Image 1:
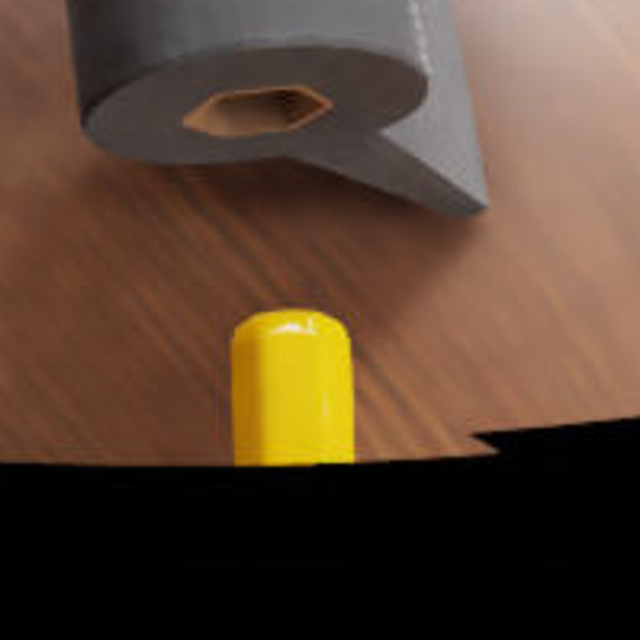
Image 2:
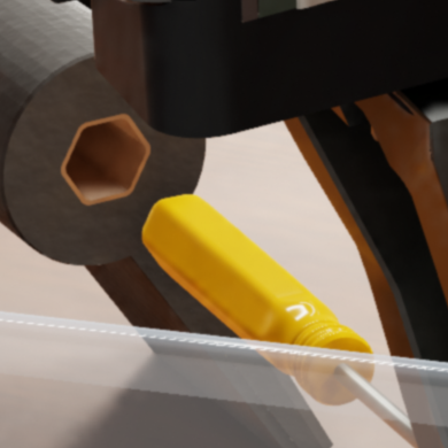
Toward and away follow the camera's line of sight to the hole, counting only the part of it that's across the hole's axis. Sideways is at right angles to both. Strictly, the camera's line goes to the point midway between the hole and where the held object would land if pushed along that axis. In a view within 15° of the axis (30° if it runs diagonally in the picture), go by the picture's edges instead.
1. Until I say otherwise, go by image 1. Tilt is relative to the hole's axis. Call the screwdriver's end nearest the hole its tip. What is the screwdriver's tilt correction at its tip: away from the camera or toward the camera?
The tip needs 3° toward the camera.

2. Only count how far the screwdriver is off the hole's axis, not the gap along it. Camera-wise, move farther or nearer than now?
Nearer

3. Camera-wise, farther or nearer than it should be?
Farther

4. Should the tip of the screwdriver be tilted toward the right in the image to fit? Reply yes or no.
no

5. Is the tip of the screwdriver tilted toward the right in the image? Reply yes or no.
yes

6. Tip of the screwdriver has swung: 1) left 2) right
2
